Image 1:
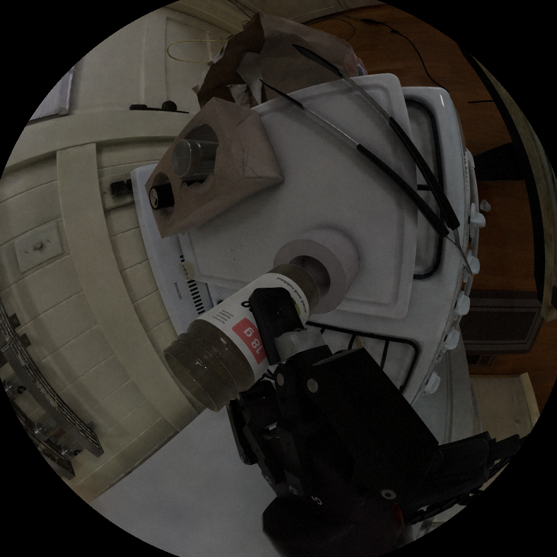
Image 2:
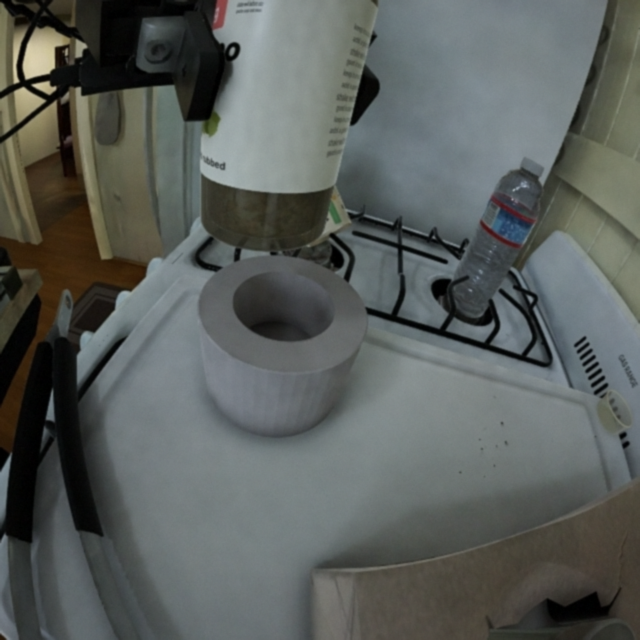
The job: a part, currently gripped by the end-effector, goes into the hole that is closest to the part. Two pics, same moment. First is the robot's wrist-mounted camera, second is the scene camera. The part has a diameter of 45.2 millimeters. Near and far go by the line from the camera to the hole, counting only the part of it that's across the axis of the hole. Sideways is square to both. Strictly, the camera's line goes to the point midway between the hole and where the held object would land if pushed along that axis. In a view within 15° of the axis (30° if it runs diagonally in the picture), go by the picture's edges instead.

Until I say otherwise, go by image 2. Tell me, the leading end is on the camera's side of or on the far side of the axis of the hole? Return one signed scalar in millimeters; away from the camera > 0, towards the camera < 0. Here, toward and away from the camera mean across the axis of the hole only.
-8.0

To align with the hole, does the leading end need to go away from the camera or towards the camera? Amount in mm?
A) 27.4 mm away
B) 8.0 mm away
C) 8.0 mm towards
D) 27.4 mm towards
B

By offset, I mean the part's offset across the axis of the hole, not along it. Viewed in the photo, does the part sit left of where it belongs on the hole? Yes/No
Yes

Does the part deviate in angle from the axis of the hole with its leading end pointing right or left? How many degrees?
0°

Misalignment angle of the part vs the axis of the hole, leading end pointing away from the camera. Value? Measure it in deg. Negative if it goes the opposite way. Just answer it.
0
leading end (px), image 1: [293, 290]
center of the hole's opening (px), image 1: [307, 278]
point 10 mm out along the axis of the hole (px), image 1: [302, 283]
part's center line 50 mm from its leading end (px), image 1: [253, 326]
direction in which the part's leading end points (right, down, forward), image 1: [0.53, -0.40, 0.75]
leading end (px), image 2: [262, 222]
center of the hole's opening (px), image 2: [284, 302]
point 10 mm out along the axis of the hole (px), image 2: [287, 285]
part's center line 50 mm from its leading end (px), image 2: [282, 82]
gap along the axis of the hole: 44.2 mm
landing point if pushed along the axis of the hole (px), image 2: [254, 310]
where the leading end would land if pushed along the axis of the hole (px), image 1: [316, 269]

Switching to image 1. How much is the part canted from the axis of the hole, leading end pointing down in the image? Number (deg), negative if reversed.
0

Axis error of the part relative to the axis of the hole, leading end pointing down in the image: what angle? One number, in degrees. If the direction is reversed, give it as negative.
0
